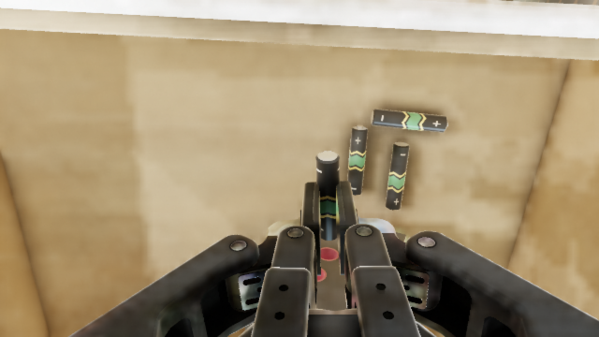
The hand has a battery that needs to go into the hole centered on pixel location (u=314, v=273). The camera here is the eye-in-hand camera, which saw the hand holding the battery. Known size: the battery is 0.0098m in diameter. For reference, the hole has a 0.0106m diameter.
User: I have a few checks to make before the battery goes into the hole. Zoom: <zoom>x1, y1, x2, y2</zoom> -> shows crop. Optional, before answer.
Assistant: <zoom>250, 150, 420, 320</zoom>
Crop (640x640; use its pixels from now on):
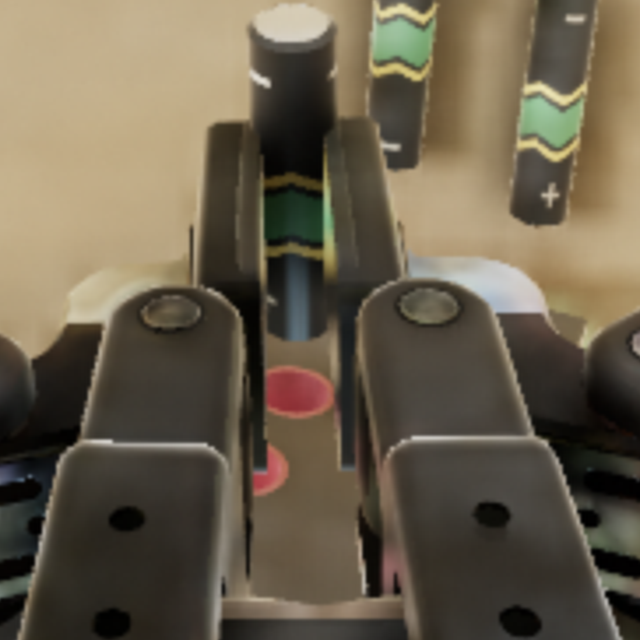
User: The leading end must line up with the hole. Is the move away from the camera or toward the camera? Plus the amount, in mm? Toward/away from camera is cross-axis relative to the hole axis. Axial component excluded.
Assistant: away, 5.5 mm
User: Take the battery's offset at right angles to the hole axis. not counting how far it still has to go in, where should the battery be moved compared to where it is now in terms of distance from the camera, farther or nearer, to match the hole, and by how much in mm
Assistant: farther, 5.5 mm
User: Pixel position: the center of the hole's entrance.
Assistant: [241, 466]
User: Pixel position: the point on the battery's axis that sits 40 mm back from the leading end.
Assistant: [292, 50]
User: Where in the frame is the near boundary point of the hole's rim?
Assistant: [239, 491]
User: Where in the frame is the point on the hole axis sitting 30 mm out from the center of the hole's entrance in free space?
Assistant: [255, 270]
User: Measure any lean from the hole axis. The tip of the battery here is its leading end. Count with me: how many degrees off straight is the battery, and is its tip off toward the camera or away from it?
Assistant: 11 degrees, away from the camera.
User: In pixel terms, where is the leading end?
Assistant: [297, 325]
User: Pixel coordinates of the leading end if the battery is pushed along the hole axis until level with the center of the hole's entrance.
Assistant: [282, 496]
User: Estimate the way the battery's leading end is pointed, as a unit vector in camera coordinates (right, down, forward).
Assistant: [0.05, 0.84, 0.54]
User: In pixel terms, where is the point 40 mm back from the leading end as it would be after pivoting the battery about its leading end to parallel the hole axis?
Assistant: [322, 21]
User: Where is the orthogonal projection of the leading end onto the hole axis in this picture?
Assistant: [253, 298]
